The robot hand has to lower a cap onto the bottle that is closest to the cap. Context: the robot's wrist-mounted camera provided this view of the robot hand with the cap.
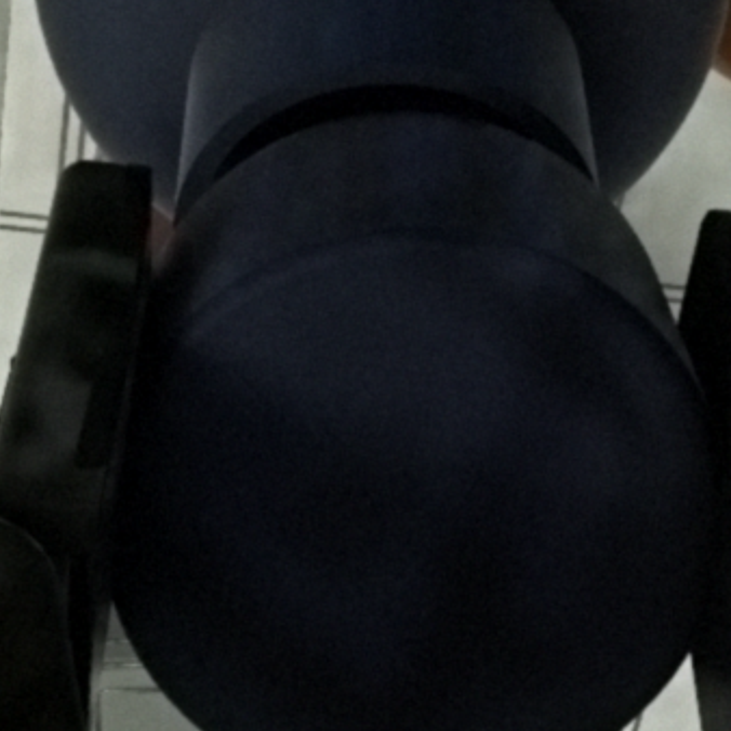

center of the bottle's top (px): (388, 242)
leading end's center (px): (402, 363)
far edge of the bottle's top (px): (392, 404)
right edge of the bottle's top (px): (606, 236)
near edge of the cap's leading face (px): (393, 106)
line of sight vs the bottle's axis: 38.8 degrees
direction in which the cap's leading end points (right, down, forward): [-0.02, -0.24, 0.97]
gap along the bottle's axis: 14.6 mm
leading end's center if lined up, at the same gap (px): (391, 359)
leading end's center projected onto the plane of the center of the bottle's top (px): (398, 246)
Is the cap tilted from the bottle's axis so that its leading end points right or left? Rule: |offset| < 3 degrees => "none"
none
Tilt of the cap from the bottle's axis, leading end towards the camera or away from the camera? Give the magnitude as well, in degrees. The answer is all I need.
away, 17.9 degrees
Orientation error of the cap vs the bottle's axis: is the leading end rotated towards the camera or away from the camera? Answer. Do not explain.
away
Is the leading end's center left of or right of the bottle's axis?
right
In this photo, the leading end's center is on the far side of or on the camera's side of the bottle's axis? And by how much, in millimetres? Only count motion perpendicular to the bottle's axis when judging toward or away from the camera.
far side, 0.5 mm
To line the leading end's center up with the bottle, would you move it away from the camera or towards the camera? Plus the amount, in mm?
towards, 0.5 mm
